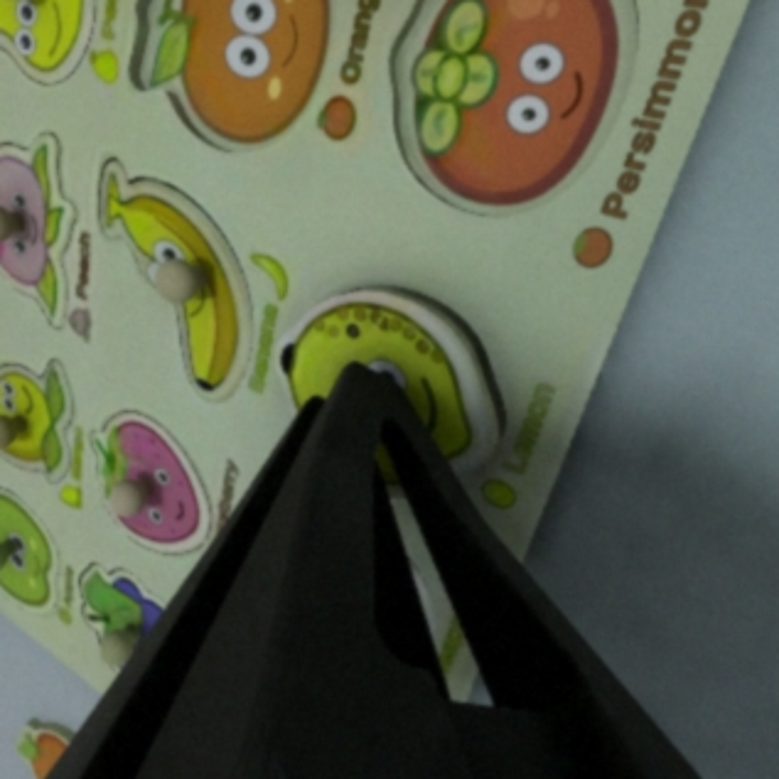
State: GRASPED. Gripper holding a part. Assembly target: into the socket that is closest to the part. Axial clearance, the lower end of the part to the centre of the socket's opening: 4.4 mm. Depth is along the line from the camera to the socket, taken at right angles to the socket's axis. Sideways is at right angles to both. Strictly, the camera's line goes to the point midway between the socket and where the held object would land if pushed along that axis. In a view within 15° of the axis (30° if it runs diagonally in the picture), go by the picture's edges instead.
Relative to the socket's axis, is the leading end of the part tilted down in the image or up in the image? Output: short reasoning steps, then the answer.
Leading end at (382, 391)
10 mm back along its center line: (361, 405)
If it were straight, that would be at (363, 407)
The difference has a component of 2.8 px up in the image
At about 4.56 px/mm, that's 2.8 / 4.56 = 0.6 mm
Its rear end leans asin(0.6 / 10) = 3° that way, so its leading end points down in the image
Final answer: Down
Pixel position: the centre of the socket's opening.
(390, 384)
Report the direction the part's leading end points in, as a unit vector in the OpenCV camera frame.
[0.42, -0.14, 0.90]
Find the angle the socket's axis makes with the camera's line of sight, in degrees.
32 deg
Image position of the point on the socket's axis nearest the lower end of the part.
(382, 391)
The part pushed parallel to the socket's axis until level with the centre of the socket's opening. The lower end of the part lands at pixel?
(389, 384)
